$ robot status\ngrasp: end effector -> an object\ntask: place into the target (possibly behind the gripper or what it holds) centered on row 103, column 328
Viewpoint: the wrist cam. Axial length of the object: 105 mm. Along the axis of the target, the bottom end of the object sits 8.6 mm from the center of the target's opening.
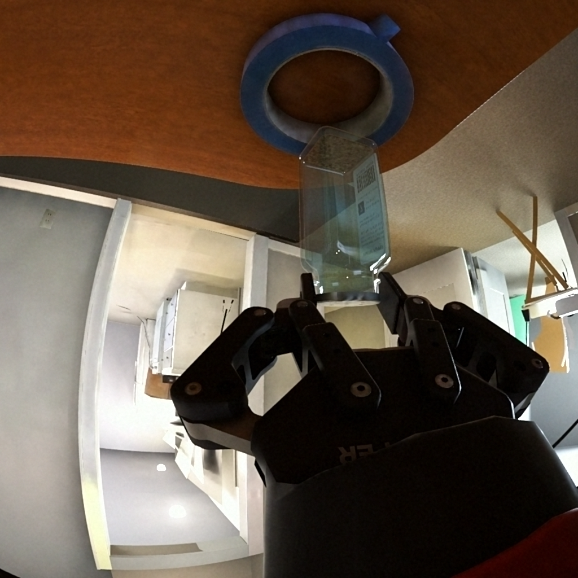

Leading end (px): (336, 148)
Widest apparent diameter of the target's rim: 124 px
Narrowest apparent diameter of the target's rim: 95 px
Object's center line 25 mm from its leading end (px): (339, 179)
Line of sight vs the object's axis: 54 degrees
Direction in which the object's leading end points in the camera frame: [0.00, -0.99, 0.14]
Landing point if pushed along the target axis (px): (335, 140)
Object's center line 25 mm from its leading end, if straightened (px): (340, 174)
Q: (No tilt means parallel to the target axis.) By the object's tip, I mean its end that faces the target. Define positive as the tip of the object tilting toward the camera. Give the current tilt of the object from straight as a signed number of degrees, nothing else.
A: 11
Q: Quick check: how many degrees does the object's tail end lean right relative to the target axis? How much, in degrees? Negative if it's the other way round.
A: -2
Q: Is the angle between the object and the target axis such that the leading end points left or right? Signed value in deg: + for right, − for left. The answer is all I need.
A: 2
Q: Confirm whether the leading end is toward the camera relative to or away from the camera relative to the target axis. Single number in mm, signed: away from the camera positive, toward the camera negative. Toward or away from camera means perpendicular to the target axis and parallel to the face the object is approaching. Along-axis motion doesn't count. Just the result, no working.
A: 33
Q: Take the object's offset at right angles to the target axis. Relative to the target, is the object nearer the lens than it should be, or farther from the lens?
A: Farther
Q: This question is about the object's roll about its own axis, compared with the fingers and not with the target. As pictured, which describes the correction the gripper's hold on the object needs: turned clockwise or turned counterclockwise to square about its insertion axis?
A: It needs to be turned counterclockwise.
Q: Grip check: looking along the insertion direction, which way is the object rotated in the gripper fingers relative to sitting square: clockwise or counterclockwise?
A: Clockwise
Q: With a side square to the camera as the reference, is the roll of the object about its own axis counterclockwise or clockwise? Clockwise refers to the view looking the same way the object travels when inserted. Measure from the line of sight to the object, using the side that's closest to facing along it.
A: Clockwise
